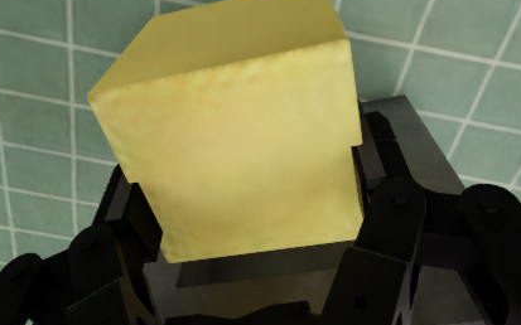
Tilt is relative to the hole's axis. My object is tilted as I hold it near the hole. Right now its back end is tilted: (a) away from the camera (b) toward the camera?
b
